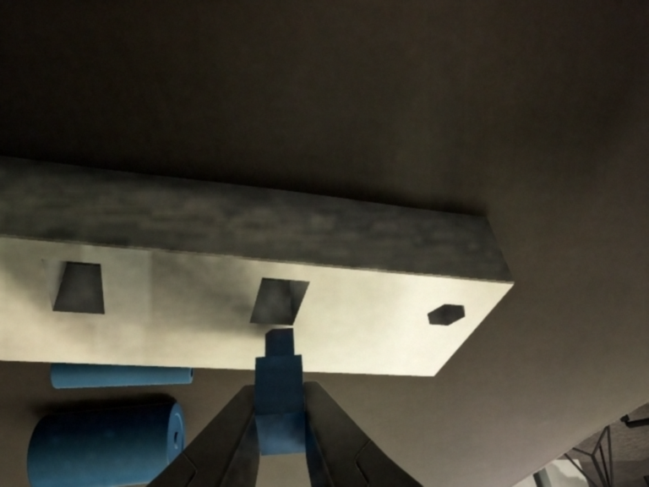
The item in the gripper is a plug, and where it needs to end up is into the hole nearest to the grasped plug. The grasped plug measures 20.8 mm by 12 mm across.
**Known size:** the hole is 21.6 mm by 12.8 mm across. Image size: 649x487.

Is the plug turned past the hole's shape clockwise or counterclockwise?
counterclockwise
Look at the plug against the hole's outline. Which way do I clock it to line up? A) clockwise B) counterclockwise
A
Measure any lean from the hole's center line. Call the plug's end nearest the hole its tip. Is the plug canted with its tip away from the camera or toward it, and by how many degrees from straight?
Tip away from the camera, 6°
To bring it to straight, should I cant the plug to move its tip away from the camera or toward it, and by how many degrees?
Tip toward the camera, 6°
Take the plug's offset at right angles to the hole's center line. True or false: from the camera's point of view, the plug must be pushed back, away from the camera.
False
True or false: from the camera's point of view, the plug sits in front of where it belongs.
False
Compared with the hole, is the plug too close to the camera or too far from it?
Too far
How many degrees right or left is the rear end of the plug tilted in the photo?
2° left.
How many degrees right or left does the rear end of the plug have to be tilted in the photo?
2° right.
